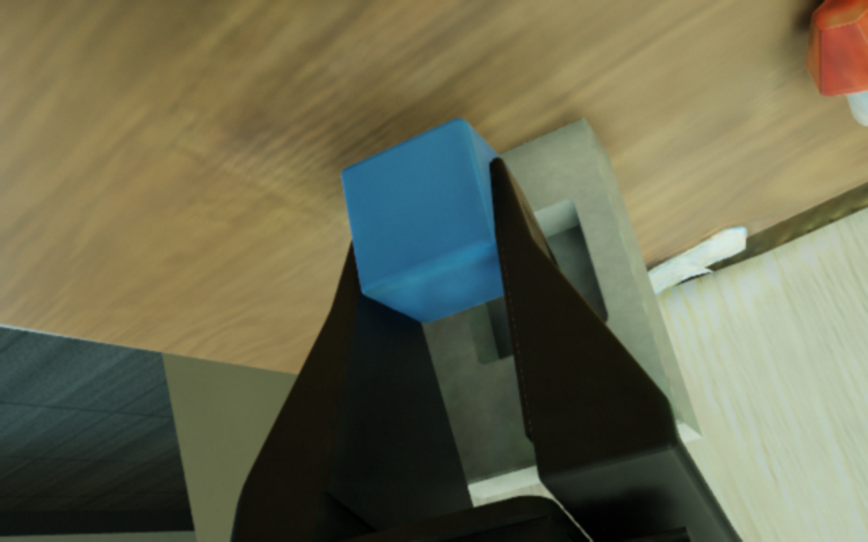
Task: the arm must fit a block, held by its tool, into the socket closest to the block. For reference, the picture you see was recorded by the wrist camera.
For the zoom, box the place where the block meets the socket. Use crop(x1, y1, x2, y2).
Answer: crop(370, 120, 680, 430)
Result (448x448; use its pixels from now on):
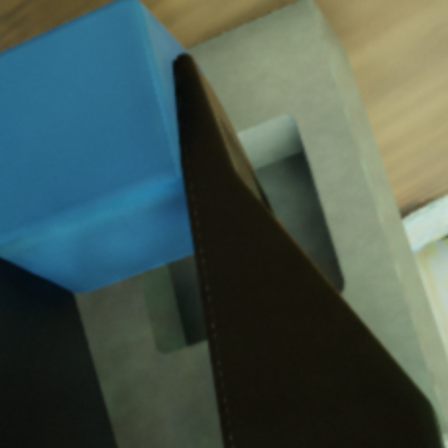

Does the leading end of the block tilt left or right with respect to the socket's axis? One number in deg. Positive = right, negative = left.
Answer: -0.6

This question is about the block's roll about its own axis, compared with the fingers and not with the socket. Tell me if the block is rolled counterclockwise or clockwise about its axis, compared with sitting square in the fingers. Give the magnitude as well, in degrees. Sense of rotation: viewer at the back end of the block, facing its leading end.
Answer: 1.0° counterclockwise

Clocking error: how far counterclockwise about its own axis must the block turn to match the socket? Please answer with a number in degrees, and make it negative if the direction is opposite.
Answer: +0.1

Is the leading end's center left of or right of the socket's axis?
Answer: Left

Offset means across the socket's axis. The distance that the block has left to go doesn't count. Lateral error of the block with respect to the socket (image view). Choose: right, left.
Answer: Left

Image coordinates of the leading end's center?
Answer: (141, 181)

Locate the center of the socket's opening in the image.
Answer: (225, 233)

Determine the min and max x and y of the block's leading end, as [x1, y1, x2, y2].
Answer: [44, 65, 251, 298]

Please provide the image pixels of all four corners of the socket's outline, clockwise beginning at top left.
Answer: (118, 180), (292, 110), (347, 292), (157, 356)

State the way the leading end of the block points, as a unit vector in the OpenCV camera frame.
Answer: [0.44, 0.28, 0.85]

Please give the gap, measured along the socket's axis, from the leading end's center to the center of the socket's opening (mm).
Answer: 29

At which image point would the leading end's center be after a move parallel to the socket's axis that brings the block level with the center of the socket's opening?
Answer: (207, 233)

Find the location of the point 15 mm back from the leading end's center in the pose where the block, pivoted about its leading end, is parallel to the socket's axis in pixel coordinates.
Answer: (100, 148)

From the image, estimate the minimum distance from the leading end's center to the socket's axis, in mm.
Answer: 4
